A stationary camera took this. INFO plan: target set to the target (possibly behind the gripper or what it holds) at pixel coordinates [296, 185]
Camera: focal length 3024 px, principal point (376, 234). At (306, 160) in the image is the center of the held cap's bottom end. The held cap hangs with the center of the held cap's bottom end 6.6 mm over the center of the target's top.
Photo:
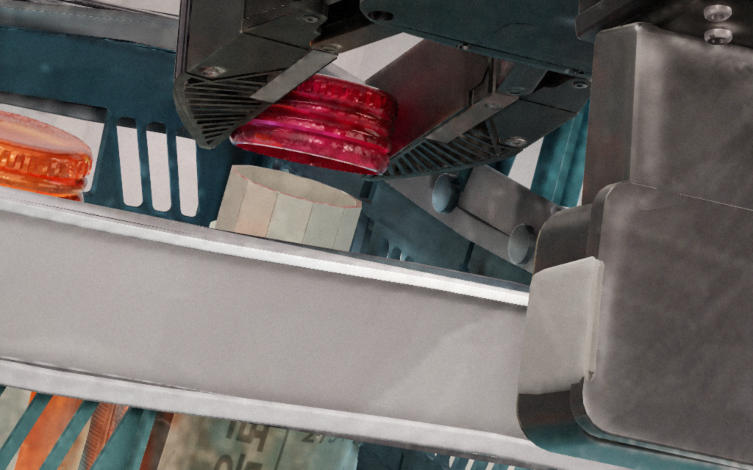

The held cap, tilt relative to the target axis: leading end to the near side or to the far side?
near side
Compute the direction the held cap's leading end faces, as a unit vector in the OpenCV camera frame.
[-0.20, 0.98, -0.04]
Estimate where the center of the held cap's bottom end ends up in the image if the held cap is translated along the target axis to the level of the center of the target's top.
(299, 186)
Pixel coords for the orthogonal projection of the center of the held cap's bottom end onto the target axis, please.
(304, 159)
